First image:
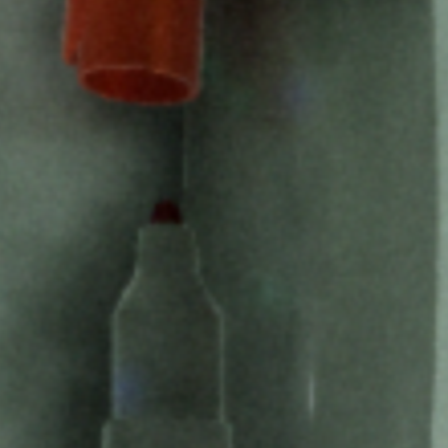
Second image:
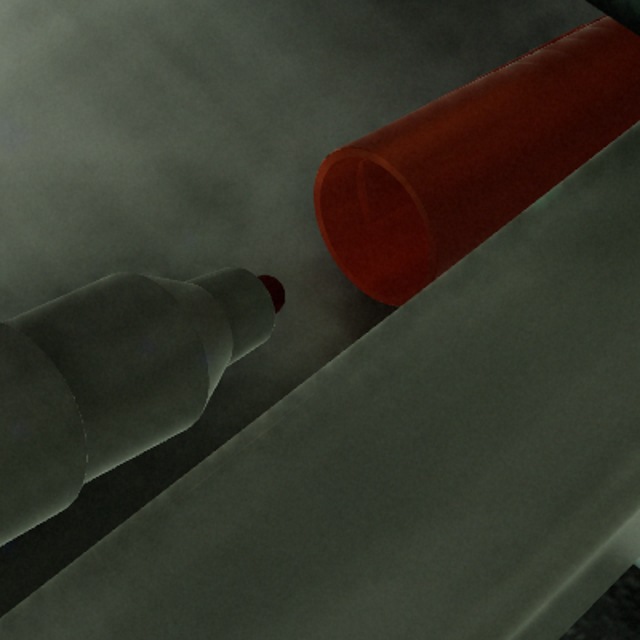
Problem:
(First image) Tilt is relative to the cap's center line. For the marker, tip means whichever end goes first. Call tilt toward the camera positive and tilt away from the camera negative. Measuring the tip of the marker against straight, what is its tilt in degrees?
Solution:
-6°
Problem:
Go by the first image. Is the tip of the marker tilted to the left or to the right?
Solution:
The tip is tilted to the left.
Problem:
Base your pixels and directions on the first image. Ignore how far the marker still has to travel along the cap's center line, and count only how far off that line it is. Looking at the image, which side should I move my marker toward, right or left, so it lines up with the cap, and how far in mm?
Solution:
Left, 4.8 mm
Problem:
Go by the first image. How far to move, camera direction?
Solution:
2.1 mm away from the camera.
